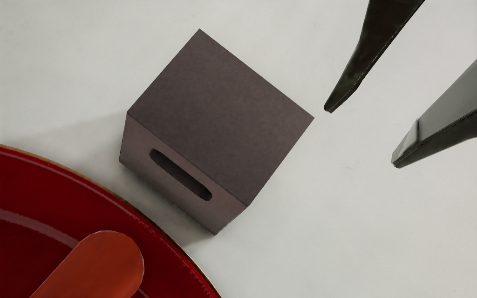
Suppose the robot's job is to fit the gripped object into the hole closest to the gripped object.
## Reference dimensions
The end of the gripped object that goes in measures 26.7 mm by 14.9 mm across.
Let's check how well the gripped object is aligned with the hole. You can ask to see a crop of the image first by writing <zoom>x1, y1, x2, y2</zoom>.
<zoom>60, 108, 250, 298</zoom>
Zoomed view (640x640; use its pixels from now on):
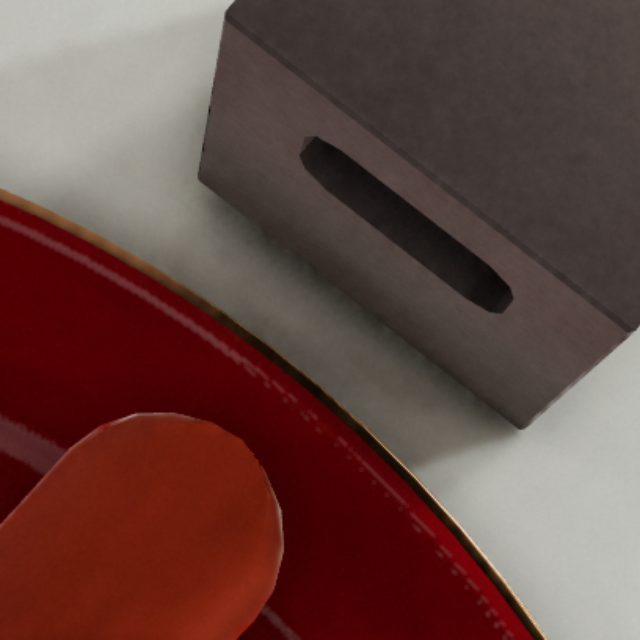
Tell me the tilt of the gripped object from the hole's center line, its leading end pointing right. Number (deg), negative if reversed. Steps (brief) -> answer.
Leading end at (242, 450)
10 mm back along its center line: (178, 518)
If it were straight, that would be at (184, 522)
The difference has a component of 7.0 px left
At about 9.24 px/mm, that's 7.0 / 9.24 = 0.8 mm
Its rear end leans asin(0.8 / 10) = 5° that way, so its leading end points right
Answer: 5
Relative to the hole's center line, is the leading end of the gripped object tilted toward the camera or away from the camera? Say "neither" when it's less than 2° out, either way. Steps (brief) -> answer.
Leading end at (242, 450)
10 mm back along its center line: (178, 518)
If it were straight, that would be at (184, 522)
The difference has a component of 0.5 px away from the camera
At about 1.05 px/mm, that's 0.5 / 1.05 = 0.5 mm
Its rear end leans asin(0.5 / 10) = 3° that way, so its leading end points toward the camera
Answer: toward
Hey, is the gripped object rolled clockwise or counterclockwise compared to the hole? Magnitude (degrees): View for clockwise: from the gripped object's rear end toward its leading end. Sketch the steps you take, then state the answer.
Across its leading end, its midline runs from (201, 413) to (282, 486)
Matched to the hole, that would run from (201, 413) to (282, 487)
So it's rolled about 2° counterclockwise
Answer: counterclockwise, 2°
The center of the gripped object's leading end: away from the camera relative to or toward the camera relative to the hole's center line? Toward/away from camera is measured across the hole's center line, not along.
away
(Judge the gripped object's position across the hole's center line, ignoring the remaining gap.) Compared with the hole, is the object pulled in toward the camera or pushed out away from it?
Pushed out
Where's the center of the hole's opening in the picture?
(405, 226)
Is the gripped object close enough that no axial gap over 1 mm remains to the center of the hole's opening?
no
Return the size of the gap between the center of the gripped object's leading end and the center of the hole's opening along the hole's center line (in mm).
30.1 mm
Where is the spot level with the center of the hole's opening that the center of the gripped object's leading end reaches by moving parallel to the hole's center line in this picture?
(408, 242)
